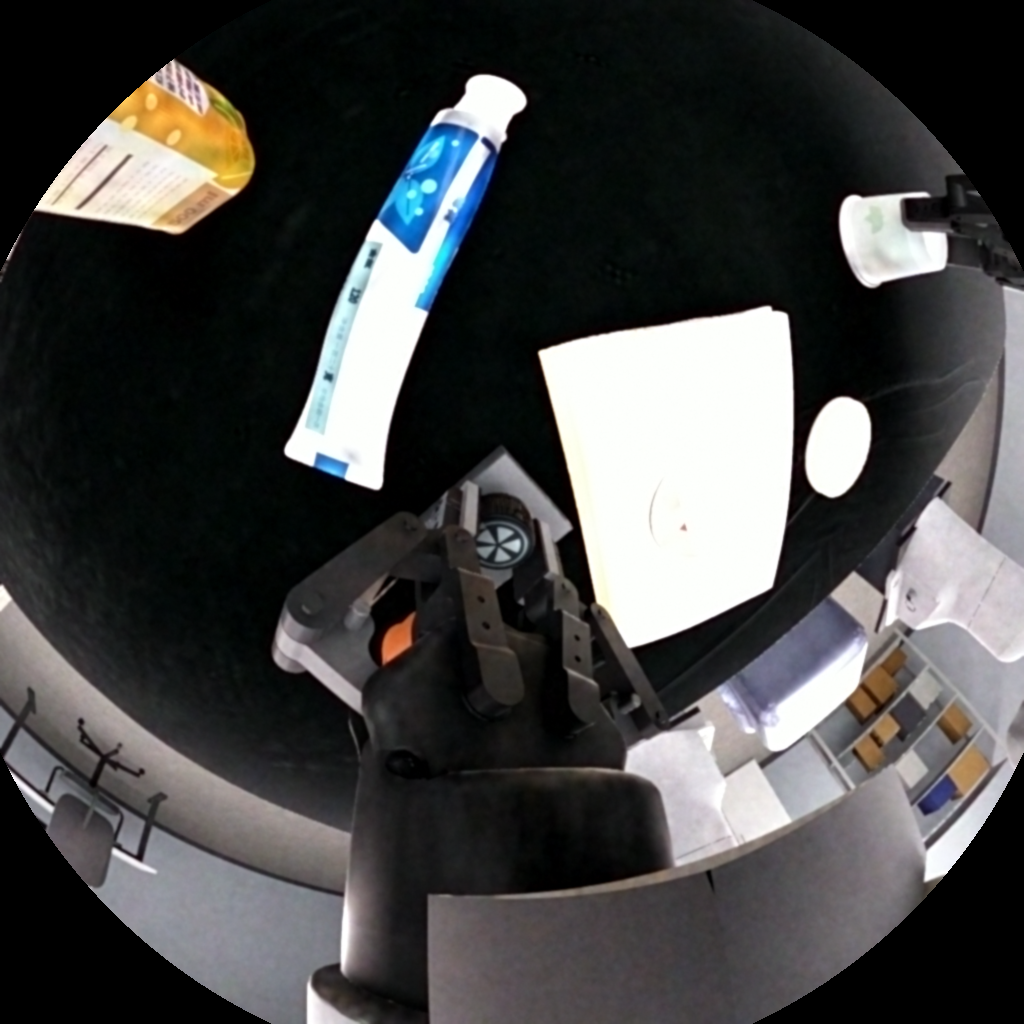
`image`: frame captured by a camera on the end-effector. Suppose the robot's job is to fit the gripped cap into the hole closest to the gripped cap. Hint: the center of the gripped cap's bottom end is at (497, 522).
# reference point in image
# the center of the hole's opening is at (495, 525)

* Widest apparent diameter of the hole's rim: 73 px
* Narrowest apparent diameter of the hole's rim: 64 px
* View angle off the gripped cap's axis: 36°
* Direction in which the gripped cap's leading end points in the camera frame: [-0.04, -0.57, 0.82]
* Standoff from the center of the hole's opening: 15.2 mm
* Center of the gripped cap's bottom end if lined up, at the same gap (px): (500, 541)
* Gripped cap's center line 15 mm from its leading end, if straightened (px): (502, 538)
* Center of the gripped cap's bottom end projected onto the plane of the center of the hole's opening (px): (493, 507)

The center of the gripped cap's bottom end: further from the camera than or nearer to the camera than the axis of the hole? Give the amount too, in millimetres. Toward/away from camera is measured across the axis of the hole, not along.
Nearer, 10.0 mm

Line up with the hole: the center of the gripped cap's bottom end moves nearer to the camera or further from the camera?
Further

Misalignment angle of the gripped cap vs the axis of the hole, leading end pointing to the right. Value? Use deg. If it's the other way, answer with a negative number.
9

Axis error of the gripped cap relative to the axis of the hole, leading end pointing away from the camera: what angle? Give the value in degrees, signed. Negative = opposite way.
-7
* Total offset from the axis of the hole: 10.1 mm
